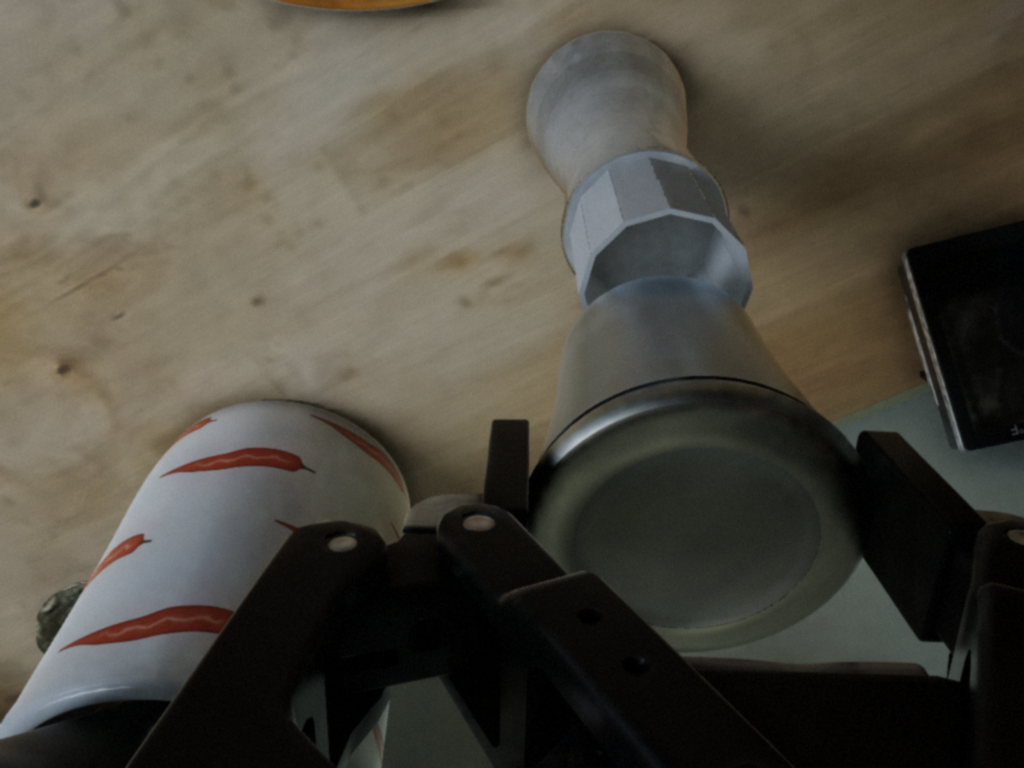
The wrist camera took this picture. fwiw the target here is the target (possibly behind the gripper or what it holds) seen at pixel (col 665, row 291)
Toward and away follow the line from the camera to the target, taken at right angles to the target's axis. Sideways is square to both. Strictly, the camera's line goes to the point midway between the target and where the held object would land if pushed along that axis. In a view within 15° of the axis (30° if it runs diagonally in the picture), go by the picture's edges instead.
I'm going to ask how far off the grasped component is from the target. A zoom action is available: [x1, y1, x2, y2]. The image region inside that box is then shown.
[420, 0, 1010, 590]
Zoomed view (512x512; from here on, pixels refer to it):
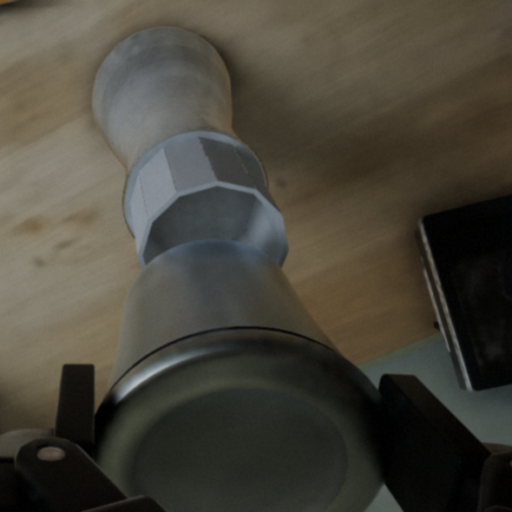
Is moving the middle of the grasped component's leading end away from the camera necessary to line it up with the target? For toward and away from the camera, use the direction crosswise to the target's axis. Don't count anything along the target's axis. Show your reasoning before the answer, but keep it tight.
Leading end at (207, 315), target at (213, 253)
Gap along the axis ≈ 9.7 mm
Pushed straight on, it lands at (203, 298)
Its miss has a component of 40.1 px away from the camera
Scale that way ≈ 3.05 px/mm
Offset = 40.1 / 3.05 = 13.1 mm
So: No
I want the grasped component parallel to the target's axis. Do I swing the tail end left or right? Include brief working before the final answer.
Leading end at (207, 315)
50 mm back along its center line: (230, 432)
If it were straight, that would be at (239, 427)
The difference has a component of 10.1 px left
At about 4.5 px/mm, that's 10.1 / 4.5 = 2.2 mm
Its tail end leans asin(2.2 / 50) = 3° that way, so its leading end points right
So: Right
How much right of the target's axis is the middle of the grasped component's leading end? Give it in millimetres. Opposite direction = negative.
-6.6
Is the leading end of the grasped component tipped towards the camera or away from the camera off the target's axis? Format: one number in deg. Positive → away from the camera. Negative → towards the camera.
-1
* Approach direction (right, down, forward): [0.00, -0.52, 0.85]
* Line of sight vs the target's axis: 27 degrees
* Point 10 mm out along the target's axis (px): (218, 269)
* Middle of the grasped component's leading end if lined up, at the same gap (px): (218, 268)
